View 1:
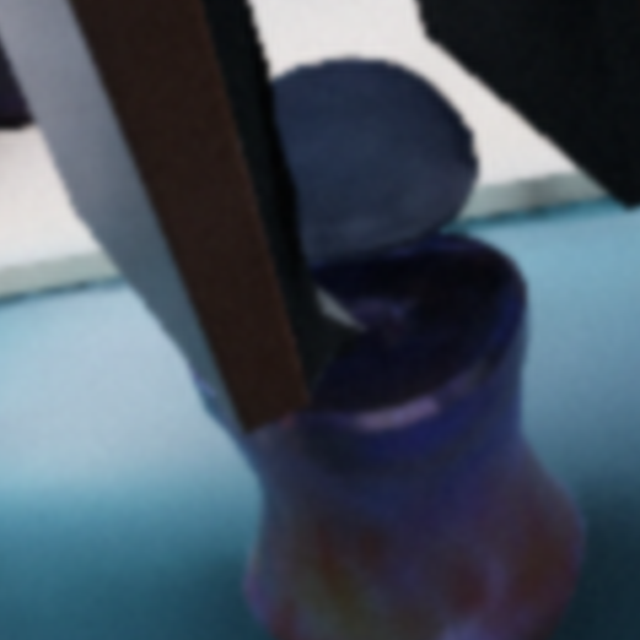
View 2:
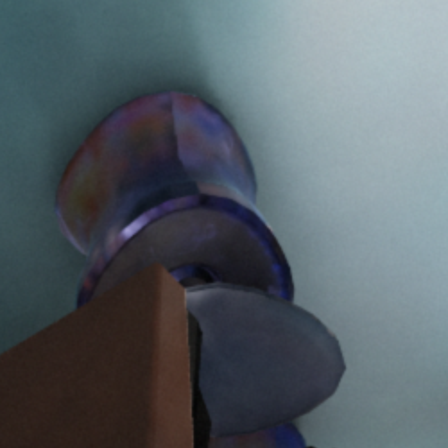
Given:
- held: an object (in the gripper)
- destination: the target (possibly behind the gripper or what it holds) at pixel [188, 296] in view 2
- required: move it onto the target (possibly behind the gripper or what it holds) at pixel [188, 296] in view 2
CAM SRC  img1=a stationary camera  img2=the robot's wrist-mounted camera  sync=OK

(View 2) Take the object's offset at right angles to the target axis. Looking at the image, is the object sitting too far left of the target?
No
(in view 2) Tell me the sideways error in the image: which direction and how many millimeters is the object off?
Right, 3 mm
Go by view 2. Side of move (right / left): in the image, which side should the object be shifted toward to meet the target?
Left
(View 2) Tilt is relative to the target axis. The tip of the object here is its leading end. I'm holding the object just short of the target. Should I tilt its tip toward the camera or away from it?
Away from the camera.
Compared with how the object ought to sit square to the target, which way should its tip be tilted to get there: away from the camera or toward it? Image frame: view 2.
Away from the camera
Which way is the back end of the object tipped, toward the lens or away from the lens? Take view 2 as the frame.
Away from the lens
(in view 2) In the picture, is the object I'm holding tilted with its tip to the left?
No
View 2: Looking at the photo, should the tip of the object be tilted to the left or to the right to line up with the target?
To the left.
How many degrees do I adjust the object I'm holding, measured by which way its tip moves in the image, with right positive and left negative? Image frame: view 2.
-12°
